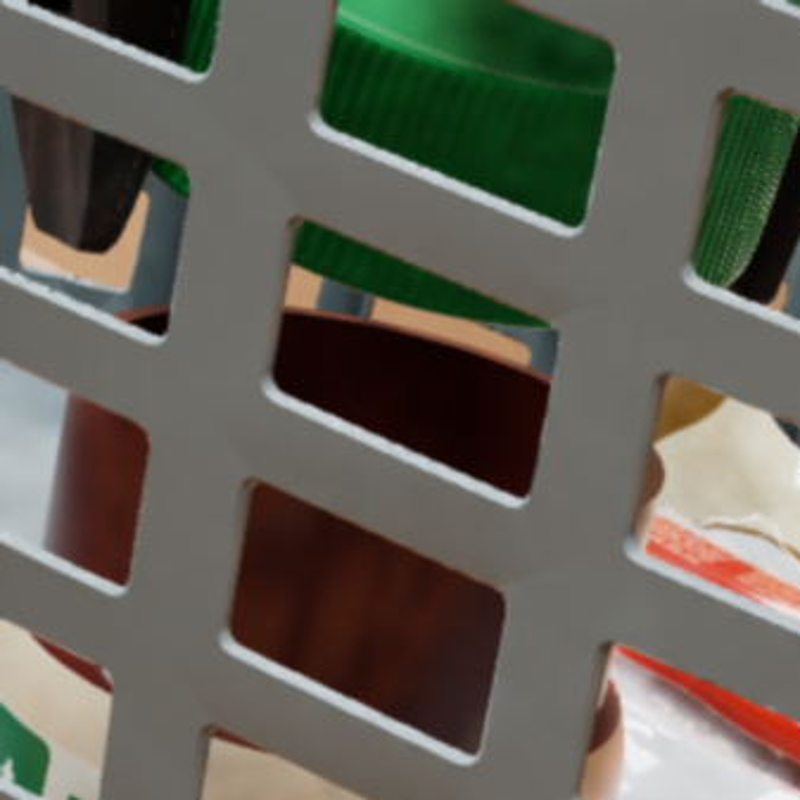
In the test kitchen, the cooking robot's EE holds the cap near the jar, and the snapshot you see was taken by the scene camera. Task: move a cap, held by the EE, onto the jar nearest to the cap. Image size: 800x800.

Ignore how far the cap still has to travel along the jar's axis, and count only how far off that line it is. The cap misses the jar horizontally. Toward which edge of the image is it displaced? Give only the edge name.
left
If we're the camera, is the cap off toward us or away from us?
away from us
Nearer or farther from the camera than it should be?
farther
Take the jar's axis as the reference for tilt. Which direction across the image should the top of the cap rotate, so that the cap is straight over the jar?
Left
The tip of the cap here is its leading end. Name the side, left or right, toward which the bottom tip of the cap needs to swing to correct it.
right
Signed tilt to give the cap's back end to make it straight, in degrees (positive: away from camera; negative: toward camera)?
+13°
